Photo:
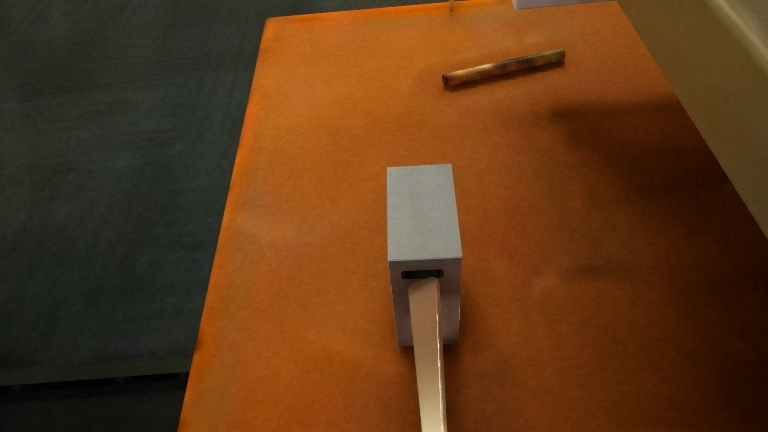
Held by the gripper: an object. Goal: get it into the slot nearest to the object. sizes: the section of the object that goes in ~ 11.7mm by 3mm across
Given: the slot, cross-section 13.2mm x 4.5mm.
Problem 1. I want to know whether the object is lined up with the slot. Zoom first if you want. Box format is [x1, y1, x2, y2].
[330, 250, 490, 410]
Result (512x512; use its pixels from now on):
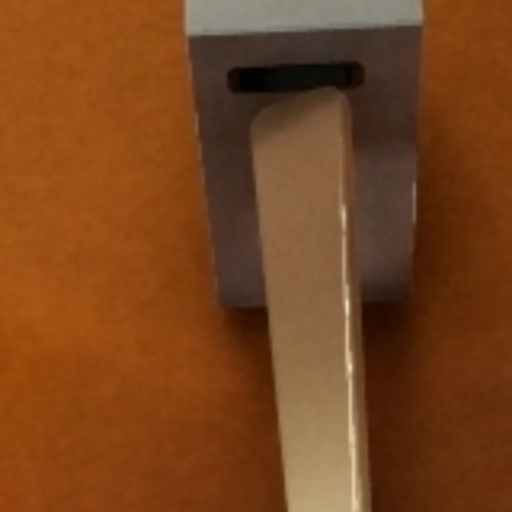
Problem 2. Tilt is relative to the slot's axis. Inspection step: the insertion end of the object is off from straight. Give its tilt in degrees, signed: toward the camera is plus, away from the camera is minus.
-12°
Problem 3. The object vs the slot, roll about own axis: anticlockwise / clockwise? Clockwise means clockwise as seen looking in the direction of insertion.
anticlockwise
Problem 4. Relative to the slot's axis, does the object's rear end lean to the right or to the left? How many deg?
right, 1°
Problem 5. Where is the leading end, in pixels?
[298, 102]
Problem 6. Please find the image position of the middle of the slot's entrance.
[295, 77]
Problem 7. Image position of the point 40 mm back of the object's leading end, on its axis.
[320, 388]
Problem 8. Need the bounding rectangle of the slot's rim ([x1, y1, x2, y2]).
[237, 63, 353, 91]
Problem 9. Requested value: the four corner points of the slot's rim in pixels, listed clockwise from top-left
[237, 69], [352, 63], [353, 86], [239, 91]
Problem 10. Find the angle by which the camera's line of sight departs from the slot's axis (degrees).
55°
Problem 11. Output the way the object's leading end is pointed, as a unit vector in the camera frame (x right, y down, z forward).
[0.00, -0.60, 0.80]
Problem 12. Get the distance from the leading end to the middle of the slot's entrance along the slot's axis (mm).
3.2 mm
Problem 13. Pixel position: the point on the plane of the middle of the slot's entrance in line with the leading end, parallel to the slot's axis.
[297, 79]
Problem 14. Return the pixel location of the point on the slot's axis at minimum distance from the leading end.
[297, 100]
